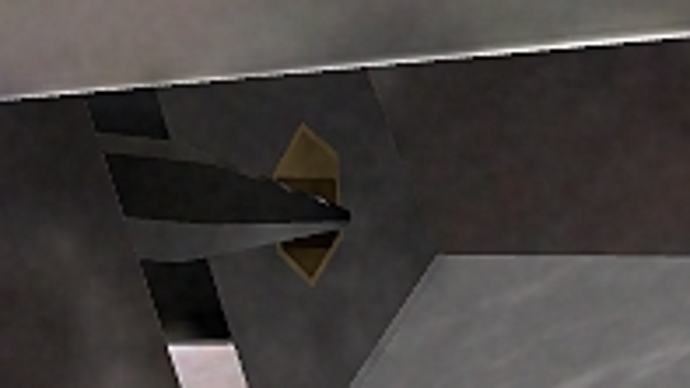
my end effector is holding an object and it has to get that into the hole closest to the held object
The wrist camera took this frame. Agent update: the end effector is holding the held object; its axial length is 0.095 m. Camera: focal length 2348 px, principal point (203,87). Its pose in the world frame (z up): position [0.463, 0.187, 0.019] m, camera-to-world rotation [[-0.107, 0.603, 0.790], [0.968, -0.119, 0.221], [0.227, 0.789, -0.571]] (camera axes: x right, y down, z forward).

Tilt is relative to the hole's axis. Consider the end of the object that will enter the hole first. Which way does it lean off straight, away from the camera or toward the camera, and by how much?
Away from the camera, 12°
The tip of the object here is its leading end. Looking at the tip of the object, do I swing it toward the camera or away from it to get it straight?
Toward
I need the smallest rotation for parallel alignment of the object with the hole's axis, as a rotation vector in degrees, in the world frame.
[4, -1, 12]
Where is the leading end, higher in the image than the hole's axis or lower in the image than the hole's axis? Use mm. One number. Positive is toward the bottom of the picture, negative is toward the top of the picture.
0.9
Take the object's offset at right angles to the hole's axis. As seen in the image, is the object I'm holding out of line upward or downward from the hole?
downward
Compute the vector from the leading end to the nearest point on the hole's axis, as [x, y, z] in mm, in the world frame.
[6.7, -1.7, -6.0]
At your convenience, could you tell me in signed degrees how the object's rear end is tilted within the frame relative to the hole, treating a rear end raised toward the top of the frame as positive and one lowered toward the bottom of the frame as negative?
+4°
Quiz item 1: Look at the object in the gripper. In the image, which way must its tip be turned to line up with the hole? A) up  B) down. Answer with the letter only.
A
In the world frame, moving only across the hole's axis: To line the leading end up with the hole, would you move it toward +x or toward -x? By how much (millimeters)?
6.7 mm +x
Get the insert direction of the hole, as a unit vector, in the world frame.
[0.25, 0.97, 0.00]
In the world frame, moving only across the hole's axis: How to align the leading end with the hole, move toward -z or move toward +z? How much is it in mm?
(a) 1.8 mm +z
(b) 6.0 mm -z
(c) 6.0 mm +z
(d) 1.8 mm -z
b
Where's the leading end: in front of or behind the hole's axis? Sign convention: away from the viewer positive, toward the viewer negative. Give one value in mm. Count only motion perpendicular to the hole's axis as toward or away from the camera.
-9.1
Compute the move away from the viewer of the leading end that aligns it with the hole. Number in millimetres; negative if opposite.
9.1
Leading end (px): (348,218)
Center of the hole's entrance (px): (307,204)
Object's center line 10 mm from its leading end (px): (229,206)
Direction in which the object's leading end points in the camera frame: [0.80, 0.11, 0.59]
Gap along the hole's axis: 1.5 mm
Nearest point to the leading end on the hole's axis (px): (287,204)
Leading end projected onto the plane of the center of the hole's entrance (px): (368,218)
